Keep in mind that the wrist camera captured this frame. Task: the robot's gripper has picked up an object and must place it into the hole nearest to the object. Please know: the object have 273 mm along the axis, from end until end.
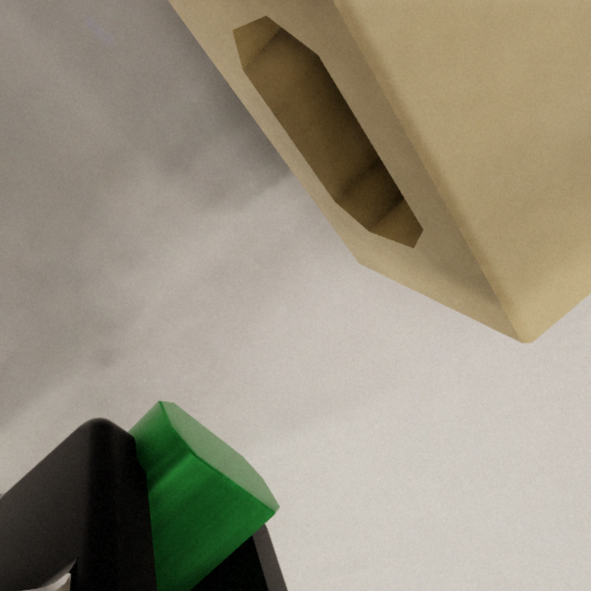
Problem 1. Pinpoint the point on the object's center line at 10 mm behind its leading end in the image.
(166, 509)
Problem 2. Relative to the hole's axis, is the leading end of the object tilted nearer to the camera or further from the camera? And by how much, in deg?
0°
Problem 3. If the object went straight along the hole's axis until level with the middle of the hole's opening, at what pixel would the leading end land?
(414, 279)
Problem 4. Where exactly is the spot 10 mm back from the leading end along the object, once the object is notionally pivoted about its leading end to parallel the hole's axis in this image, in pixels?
(165, 508)
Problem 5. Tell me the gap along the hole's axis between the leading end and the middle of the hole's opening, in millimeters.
29 mm
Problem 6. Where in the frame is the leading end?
(223, 455)
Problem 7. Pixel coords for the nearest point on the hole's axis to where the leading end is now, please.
(111, 369)
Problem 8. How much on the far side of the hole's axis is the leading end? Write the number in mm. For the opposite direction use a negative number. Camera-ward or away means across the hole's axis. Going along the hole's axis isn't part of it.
+10
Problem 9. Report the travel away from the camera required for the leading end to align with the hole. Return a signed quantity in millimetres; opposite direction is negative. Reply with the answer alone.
-10
